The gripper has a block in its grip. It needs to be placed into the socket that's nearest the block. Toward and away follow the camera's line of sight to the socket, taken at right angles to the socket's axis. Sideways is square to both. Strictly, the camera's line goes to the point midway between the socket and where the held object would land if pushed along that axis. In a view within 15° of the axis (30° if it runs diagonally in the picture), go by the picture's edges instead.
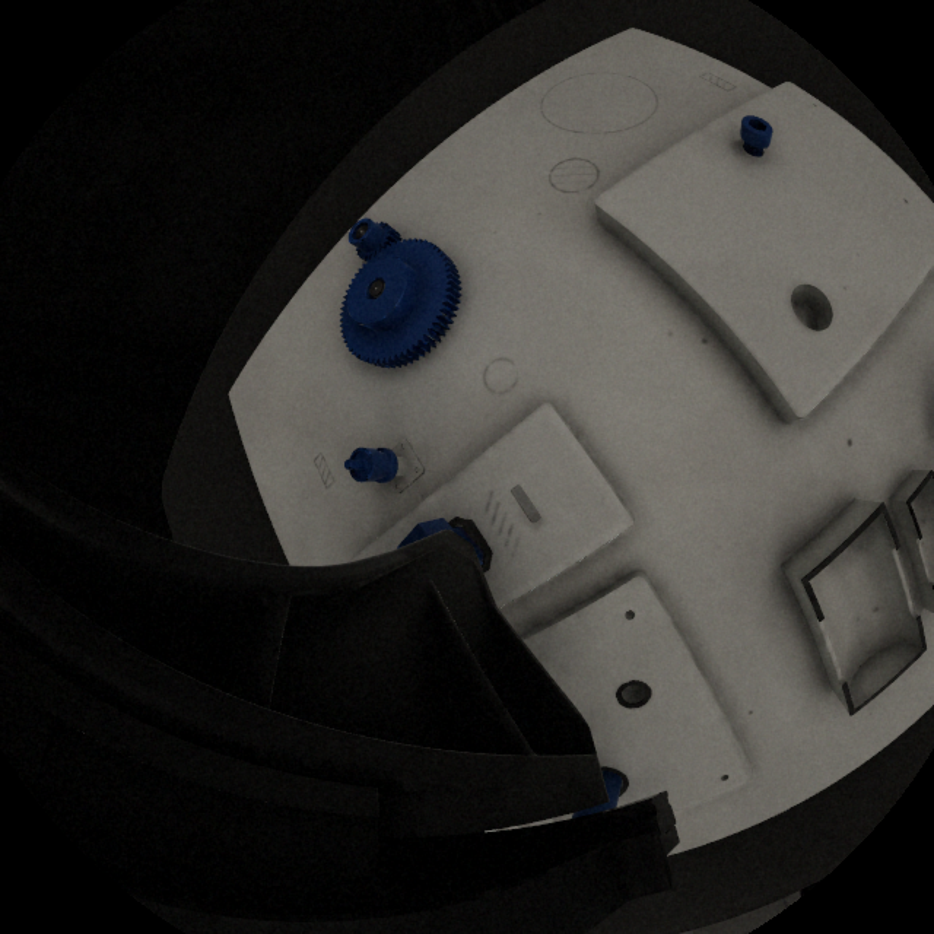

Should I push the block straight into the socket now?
Yes. It's lined up and straight, so slide it straight in.
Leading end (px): (465, 545)
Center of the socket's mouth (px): (467, 546)
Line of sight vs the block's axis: 27 degrees
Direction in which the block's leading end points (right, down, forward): [0.42, 0.01, 0.91]
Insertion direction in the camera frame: [0.44, 0.01, 0.90]
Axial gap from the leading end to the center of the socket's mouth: 1.4 mm
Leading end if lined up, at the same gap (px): (465, 547)
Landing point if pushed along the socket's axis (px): (466, 545)
